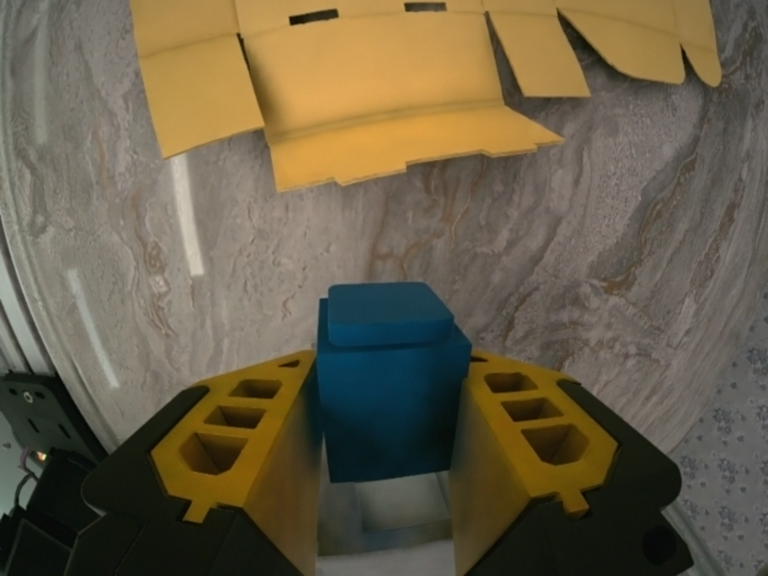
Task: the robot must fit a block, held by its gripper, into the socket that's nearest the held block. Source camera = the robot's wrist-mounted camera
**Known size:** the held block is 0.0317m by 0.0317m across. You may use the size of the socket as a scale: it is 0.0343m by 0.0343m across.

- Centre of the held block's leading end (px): (383,438)
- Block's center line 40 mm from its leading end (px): (385,311)
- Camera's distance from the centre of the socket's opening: 12.2 cm
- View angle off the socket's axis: 31.8°
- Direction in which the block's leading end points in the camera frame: [-0.01, 0.95, 0.32]
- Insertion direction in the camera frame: [-0.01, 0.89, 0.45]
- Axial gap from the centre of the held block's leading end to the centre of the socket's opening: 22.4 mm
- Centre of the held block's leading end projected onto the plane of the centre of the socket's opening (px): (382,478)

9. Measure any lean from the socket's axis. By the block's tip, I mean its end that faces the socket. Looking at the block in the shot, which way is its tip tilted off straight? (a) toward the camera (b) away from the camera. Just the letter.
a

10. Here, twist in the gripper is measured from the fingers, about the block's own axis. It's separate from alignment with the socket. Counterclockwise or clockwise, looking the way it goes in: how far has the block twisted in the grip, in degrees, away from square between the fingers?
counterclockwise, 7.9 degrees
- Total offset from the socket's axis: 8.0 mm
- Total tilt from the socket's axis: 8.3°
